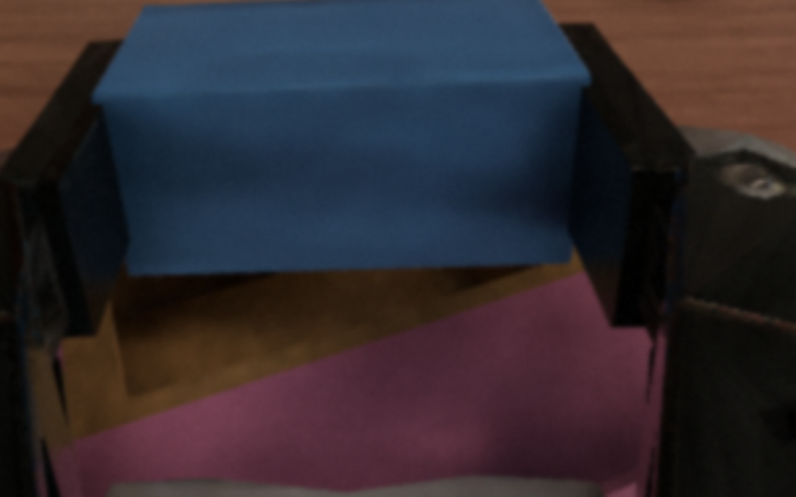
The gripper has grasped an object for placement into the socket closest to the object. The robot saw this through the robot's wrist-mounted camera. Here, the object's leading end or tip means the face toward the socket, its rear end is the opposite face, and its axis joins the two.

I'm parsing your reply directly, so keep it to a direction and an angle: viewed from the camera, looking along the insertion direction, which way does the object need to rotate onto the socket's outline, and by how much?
counterclockwise 22°
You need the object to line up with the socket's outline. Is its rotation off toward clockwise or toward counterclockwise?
It's off toward clockwise.
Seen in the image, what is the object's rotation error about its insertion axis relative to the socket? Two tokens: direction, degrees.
clockwise 22
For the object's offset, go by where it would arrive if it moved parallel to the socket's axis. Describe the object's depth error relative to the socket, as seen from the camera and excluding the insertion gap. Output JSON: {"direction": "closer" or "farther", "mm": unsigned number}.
{"direction": "closer", "mm": 2.3}
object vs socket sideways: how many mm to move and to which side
5.3 mm, left
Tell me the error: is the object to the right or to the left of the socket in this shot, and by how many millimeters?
To the right, 5.3 millimeters
